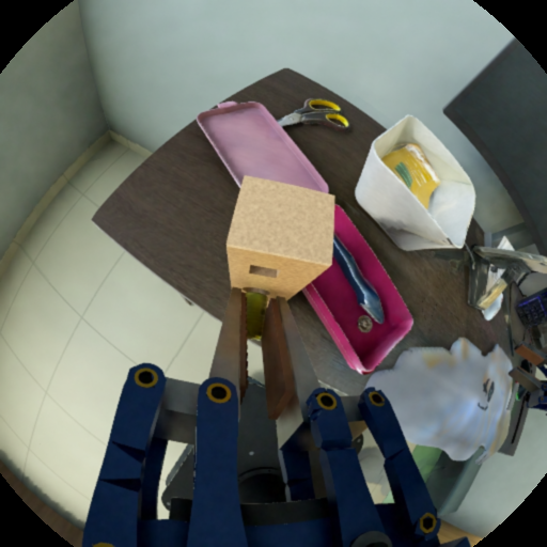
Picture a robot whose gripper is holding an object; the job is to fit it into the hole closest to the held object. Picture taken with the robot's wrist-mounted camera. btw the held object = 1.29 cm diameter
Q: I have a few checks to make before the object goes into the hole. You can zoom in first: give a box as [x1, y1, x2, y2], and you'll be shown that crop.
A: [210, 260, 320, 370]
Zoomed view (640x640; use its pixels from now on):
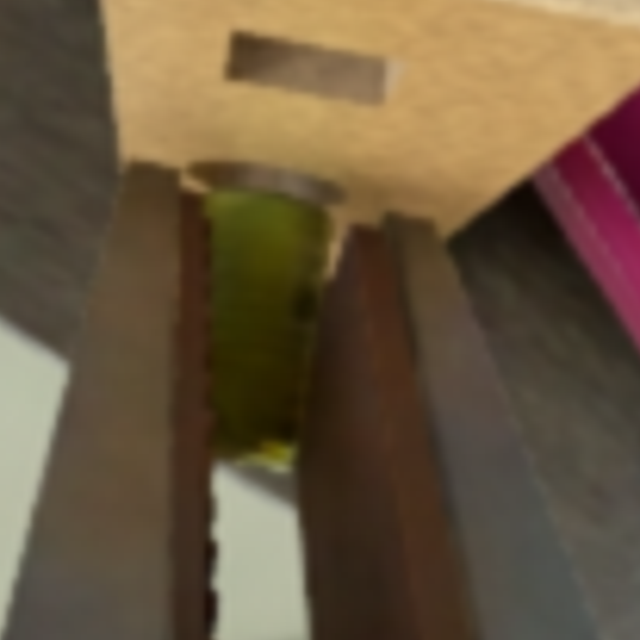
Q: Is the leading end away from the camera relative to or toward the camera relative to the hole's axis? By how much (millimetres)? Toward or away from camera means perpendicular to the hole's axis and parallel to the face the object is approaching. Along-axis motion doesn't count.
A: Can't tell exactly from this view: somewhere between 12 mm toward and 0 mm. A closer look or another angle would help.
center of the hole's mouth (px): (267, 184)
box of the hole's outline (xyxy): [183, 160, 351, 205]
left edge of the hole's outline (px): (182, 169)
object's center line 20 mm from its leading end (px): (228, 428)
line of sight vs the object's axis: 78°
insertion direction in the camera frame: [0.15, -0.95, 0.29]
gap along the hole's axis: 2 mm
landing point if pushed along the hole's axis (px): (269, 180)
